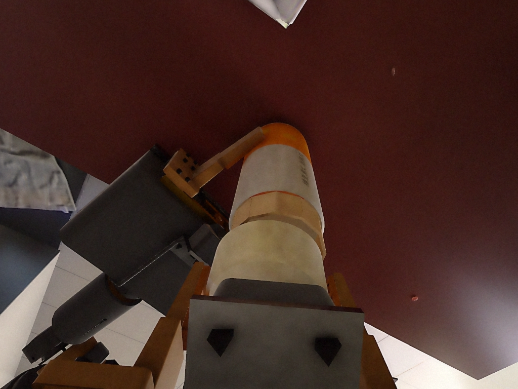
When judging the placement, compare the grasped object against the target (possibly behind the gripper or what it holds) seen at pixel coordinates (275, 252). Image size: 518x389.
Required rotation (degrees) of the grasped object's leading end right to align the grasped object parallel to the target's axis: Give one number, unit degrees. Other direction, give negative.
0
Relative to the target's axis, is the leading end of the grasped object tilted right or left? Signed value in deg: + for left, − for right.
0
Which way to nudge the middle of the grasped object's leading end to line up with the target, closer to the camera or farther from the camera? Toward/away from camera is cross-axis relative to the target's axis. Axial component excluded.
closer
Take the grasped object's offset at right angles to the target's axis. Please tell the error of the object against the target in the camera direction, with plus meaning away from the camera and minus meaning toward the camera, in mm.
+5 mm
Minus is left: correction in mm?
4 mm
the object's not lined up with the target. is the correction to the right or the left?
to the right
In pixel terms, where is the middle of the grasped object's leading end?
(268, 263)
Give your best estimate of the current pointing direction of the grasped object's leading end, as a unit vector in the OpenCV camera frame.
[0.06, -0.50, 0.86]
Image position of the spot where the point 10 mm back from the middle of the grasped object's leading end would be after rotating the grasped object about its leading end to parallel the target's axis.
(267, 279)
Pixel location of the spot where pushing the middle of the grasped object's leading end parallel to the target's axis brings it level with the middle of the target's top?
(268, 259)
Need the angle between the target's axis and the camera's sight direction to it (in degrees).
42
